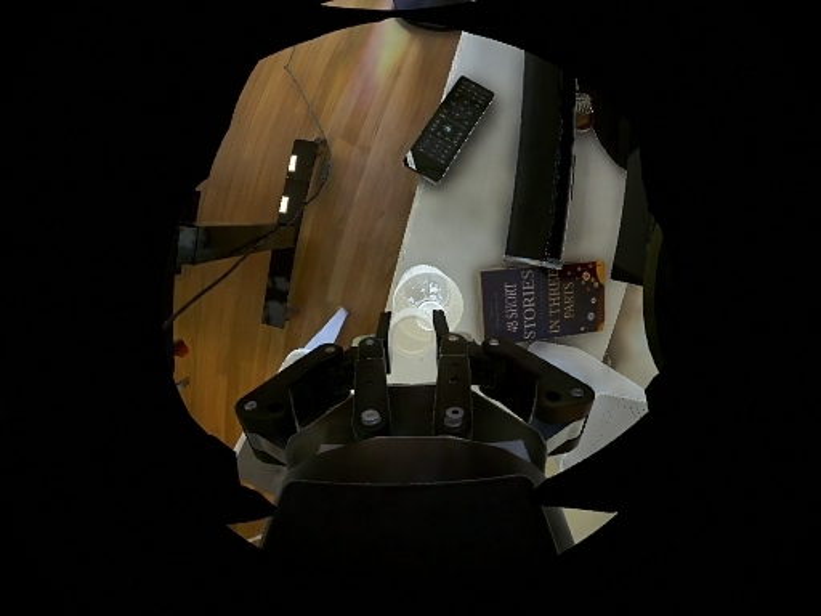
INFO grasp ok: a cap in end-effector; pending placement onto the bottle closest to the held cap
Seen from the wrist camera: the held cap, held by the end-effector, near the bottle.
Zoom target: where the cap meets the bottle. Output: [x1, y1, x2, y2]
[330, 250, 500, 420]
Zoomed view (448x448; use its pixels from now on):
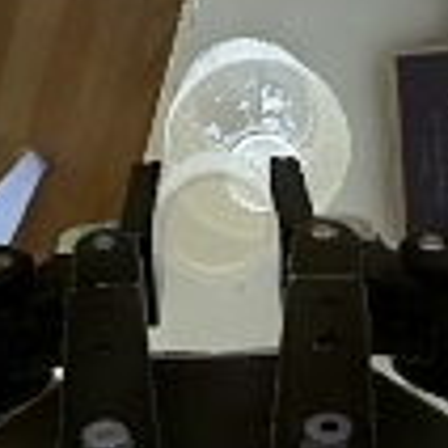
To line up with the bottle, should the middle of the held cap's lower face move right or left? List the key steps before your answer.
Leading end at (216, 210), bottle at (265, 175)
Gap along the axis ≈ 49.8 mm
Pushed straight on, it lands at (216, 165)
Its miss has a component of 48.6 px left
Scale that way ≈ 3.5 px/mm
Offset = 48.6 / 3.5 = 13.9 mm
So: Right
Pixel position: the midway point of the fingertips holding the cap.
(216, 200)
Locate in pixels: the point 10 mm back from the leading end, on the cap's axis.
(216, 225)
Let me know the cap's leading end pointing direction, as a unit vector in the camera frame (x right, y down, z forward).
[0.00, -0.26, 0.97]
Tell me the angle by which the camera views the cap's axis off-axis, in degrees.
19 deg
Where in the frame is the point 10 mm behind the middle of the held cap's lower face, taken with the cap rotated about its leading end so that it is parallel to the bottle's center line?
(216, 221)
